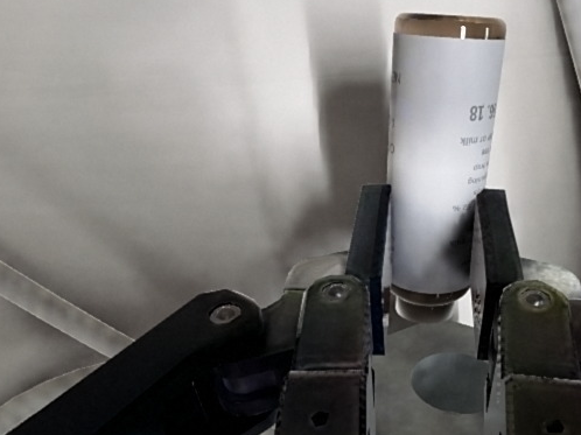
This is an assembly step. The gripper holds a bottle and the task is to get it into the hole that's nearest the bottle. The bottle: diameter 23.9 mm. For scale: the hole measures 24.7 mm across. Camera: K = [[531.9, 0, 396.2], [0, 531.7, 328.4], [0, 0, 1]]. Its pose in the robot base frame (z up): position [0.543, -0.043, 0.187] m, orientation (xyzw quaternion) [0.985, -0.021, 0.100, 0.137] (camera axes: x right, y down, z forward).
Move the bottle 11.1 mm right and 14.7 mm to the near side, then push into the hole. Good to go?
Not yet. Tilt the bottle's rear end 4 degrees to the near side, pivoting on its leading end. Then make that move, and slide it straight in.

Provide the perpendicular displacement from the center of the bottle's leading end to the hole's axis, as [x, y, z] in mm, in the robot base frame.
[5.5, -5.9, 16.5]

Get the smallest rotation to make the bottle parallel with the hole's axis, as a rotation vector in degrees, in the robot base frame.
[4, 0, 1]

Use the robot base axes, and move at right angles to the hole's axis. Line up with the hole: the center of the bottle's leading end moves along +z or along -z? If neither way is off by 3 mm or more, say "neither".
+z

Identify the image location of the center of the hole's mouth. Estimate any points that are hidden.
[456, 381]

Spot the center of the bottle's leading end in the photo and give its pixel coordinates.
[424, 309]

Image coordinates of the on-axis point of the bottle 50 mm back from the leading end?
[442, 116]

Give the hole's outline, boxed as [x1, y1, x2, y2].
[410, 352, 503, 413]

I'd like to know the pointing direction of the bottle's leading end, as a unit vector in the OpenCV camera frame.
[-0.05, 0.86, 0.51]

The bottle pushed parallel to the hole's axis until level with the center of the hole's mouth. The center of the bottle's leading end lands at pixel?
[421, 343]

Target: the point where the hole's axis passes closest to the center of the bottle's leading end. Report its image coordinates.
[462, 345]

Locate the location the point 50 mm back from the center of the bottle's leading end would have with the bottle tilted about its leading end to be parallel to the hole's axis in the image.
[444, 120]
